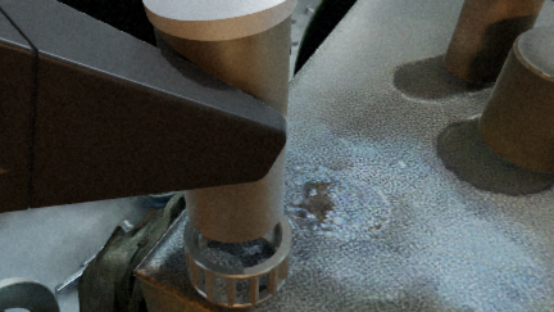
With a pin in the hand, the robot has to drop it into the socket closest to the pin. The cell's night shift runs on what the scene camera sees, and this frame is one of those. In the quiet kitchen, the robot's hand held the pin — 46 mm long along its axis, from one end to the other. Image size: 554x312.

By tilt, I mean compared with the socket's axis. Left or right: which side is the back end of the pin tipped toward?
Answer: Left

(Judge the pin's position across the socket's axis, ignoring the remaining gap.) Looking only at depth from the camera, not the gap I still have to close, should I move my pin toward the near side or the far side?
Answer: Toward the far side.
